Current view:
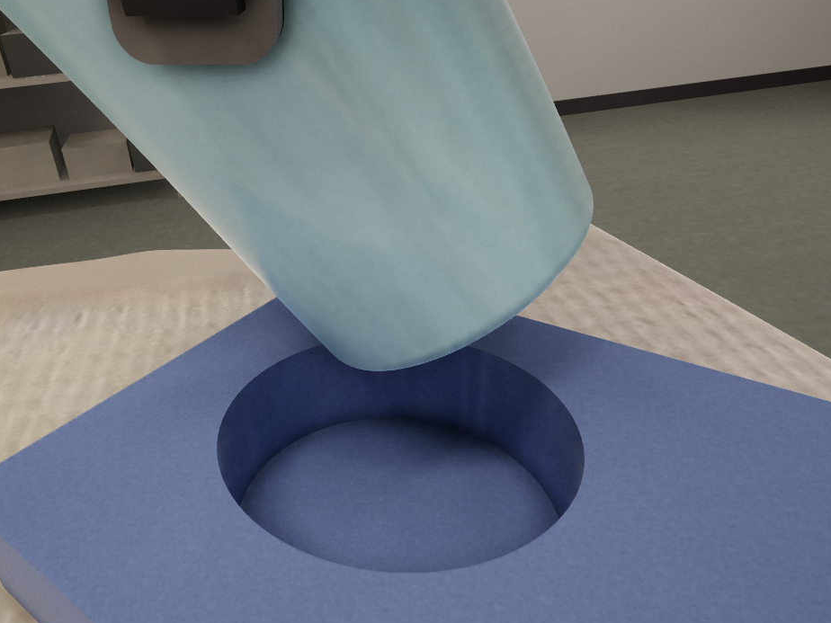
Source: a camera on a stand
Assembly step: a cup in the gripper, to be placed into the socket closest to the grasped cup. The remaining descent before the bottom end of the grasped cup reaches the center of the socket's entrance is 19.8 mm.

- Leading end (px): (454, 277)
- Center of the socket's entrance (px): (392, 426)
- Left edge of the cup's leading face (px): (343, 338)
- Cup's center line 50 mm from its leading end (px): (325, 89)
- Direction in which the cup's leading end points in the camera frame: [0.60, 0.70, 0.39]
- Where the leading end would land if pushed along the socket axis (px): (451, 350)
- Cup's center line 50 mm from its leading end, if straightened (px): (467, 35)
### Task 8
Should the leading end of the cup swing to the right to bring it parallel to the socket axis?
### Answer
No
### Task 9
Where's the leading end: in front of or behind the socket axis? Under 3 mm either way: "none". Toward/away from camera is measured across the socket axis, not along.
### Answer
Behind
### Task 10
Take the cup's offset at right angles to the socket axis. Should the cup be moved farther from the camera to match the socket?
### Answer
No
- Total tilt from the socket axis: 33°
